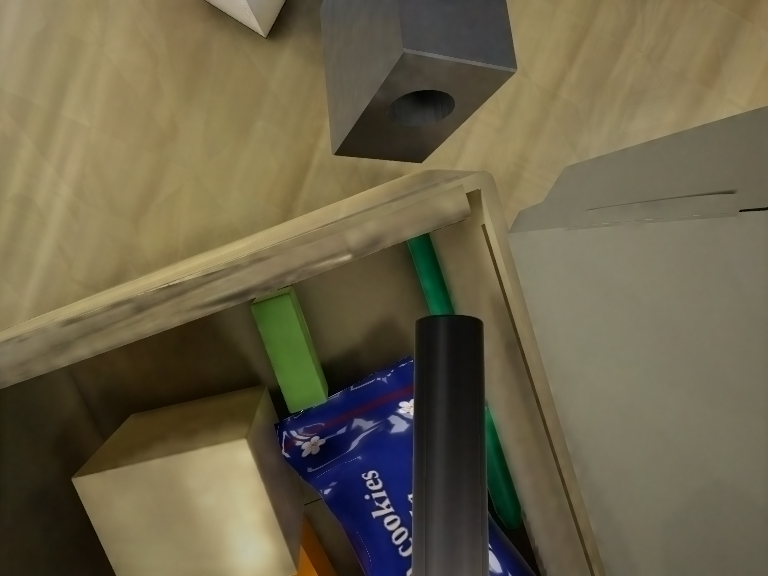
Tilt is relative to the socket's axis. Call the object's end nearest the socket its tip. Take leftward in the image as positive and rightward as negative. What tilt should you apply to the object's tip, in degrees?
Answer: 7°
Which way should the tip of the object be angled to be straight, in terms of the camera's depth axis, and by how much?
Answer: Toward the camera, 4°
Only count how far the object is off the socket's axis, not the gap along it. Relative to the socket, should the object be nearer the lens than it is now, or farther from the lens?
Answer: Farther
